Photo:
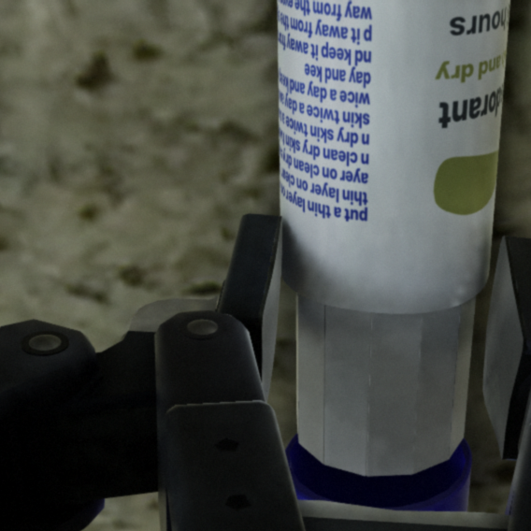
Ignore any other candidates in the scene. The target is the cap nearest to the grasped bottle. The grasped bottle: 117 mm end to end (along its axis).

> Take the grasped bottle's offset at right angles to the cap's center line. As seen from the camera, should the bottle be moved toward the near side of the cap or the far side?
near

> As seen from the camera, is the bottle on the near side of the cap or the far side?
far

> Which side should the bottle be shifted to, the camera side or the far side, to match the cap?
The camera side, 2.1 mm.
